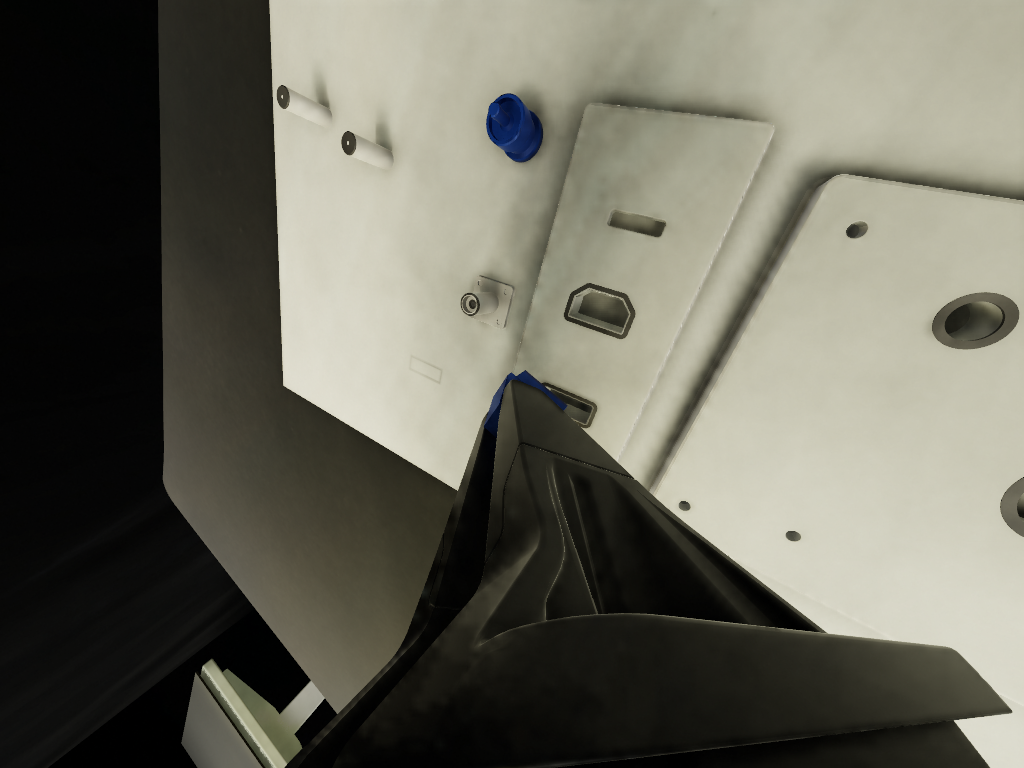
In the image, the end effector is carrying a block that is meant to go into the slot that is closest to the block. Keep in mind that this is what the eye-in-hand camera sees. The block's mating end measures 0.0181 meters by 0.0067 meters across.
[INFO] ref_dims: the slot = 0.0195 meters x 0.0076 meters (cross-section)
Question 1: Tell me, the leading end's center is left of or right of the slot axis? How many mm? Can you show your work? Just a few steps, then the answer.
Leading end at (540, 394), slot at (565, 405)
Gap along the axis ≈ 16.8 mm
Pushed straight in, it lands at (556, 381)
Its miss has a component of 9.2 px left
Scale that way ≈ 2.58 px/mm
Offset = 9.2 / 2.58 = 3.6 mm
Answer: Left, 3.6 mm
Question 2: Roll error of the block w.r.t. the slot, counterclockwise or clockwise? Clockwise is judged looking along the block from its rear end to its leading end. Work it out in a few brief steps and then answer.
Across its leading end, its midline runs from (520, 377) to (562, 412)
Matched to the slot, that would run from (517, 383) to (565, 405)
So it's rolled about 18° clockwise
Answer: Clockwise
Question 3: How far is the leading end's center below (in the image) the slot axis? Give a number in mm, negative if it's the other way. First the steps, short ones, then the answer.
Leading end at (540, 394), slot at (565, 405)
Gap along the axis ≈ 16.8 mm
Pushed straight in, it lands at (556, 381)
Its miss has a component of 22.5 px up in the image
Scale that way ≈ 2.52 px/mm
Offset = 22.5 / 2.52 = 8.9 mm
Answer: -8.9
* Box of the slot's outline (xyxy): [539, 386, 592, 424]
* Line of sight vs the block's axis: 31°
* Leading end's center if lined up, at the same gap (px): (550, 421)
